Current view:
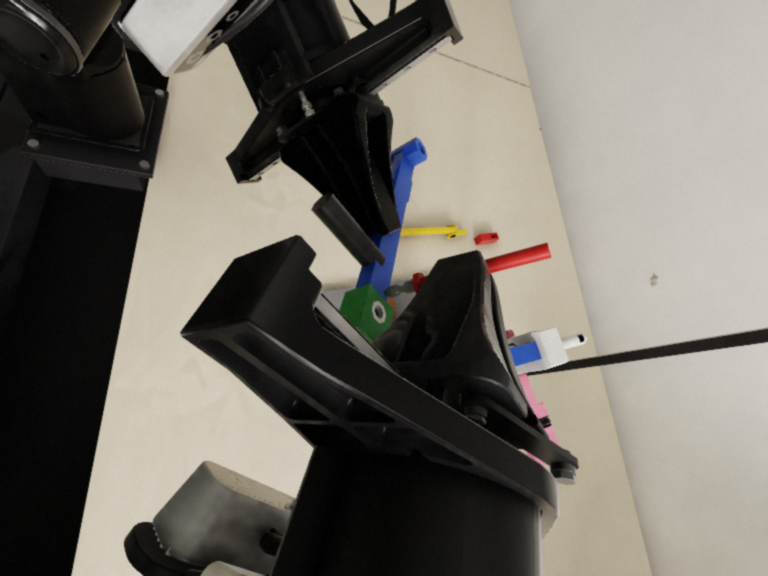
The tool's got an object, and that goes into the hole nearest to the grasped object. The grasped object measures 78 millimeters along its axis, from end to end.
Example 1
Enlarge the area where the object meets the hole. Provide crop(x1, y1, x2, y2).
crop(340, 250, 440, 350)
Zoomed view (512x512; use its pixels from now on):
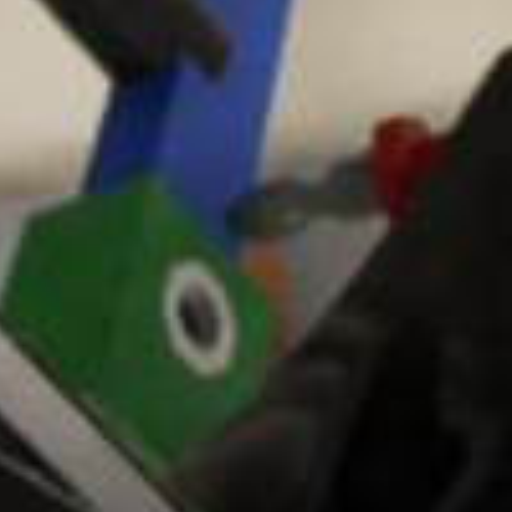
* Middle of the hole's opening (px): (199, 318)
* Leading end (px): (231, 223)
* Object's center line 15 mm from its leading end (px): (364, 188)
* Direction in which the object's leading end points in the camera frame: [-0.84, 0.23, 0.49]
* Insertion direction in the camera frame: [-0.81, 0.26, 0.52]
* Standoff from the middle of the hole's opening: 3 mm
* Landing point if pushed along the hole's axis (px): (205, 231)
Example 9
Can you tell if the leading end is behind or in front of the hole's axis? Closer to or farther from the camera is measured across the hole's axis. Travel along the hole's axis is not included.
Behind
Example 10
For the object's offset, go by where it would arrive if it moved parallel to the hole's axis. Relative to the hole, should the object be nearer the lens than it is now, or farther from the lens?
Nearer
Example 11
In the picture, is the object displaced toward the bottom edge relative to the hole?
No
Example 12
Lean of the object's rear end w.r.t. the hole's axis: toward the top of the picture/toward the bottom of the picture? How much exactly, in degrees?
Down, 1.9°
